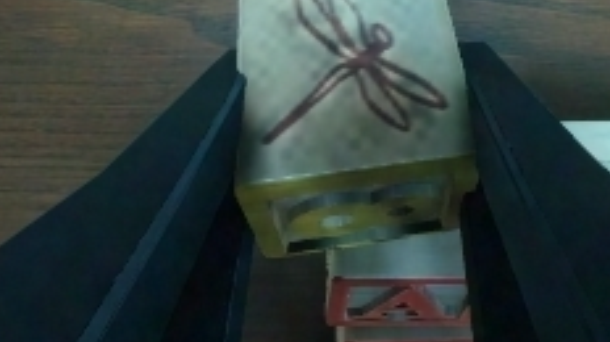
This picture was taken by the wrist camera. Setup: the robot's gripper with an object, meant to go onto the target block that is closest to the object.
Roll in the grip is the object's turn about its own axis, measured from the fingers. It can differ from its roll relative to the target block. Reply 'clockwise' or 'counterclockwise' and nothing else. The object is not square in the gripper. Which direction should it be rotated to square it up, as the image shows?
clockwise

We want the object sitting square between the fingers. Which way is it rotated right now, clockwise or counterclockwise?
Right now it's rotated counterclockwise, by 7°.

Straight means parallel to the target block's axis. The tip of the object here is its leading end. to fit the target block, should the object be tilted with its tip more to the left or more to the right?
left

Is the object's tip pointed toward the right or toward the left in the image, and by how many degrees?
Toward the right, 5°

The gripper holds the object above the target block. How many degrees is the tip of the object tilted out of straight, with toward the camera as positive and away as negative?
-4°

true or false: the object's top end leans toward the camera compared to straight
true

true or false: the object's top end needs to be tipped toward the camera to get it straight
false

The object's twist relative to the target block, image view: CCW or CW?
CCW

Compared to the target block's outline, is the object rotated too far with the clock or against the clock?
against

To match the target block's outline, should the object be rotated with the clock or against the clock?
with

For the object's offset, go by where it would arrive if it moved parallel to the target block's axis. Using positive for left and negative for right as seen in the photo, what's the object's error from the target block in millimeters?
+12 mm

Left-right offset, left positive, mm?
12 mm

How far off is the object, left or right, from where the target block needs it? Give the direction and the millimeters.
12 mm left

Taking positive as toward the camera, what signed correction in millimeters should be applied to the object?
-4 mm
